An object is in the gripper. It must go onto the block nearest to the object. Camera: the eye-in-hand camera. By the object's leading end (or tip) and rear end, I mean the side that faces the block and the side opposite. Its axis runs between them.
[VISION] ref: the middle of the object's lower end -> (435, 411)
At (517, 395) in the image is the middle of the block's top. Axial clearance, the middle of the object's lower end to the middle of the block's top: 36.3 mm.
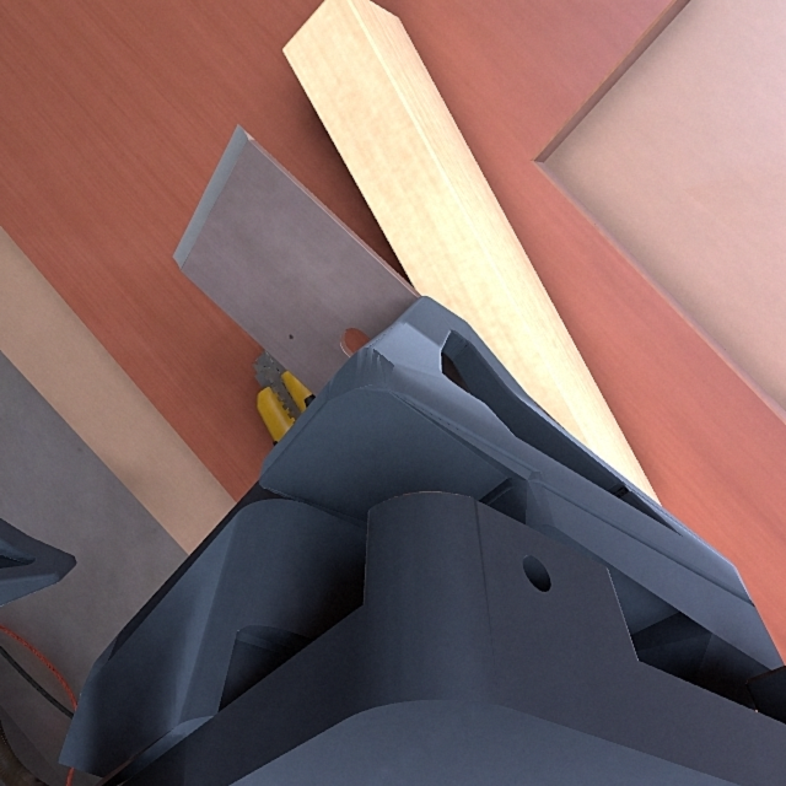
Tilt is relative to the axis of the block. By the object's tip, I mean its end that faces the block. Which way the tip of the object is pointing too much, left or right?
It points too much to the left.
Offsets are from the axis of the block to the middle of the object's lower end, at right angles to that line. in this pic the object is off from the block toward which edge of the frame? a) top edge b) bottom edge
a
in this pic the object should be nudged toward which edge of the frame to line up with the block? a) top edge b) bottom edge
b
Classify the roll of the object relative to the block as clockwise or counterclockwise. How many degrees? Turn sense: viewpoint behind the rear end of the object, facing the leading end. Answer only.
counterclockwise, 16 degrees
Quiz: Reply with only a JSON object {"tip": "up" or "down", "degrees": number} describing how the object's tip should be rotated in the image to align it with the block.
{"tip": "down", "degrees": 4}
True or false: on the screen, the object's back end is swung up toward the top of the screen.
False
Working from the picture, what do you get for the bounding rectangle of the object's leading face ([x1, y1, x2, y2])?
[172, 124, 738, 654]
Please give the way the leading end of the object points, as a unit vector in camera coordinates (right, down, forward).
[0.35, -0.39, 0.85]
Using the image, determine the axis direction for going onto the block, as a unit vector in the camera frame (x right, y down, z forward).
[0.45, -0.32, 0.84]
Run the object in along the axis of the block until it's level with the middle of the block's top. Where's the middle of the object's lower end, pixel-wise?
(478, 372)
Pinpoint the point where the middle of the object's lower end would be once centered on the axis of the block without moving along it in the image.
(481, 440)
